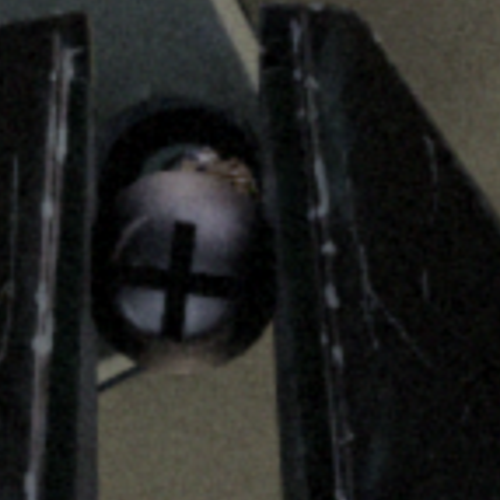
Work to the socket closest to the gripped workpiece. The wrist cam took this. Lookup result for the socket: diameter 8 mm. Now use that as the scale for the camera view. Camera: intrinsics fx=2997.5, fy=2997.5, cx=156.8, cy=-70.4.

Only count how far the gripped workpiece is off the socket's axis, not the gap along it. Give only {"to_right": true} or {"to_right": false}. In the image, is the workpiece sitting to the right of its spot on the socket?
{"to_right": true}
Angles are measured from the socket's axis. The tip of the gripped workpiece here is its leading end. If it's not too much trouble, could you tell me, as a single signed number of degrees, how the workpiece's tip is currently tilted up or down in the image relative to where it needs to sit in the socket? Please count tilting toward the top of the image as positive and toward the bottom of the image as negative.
+8°
